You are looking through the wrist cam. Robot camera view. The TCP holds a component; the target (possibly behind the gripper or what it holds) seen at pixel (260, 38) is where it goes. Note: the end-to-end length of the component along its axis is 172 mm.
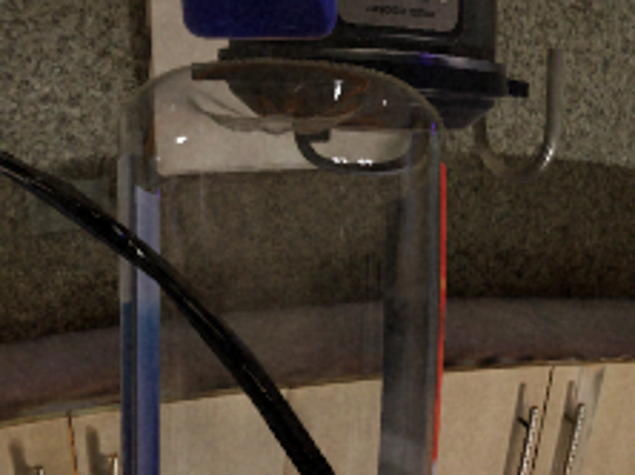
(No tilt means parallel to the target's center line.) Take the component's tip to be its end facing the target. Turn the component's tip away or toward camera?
toward
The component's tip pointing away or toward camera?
away
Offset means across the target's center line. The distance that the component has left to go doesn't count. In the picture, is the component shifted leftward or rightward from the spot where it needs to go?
It's shifted rightward.
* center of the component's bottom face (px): [277, 93]
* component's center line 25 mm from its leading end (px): [278, 210]
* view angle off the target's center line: 88.8 deg
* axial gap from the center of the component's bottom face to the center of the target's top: 12 mm
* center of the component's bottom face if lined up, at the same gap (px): [262, 92]
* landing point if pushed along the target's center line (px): [275, 38]
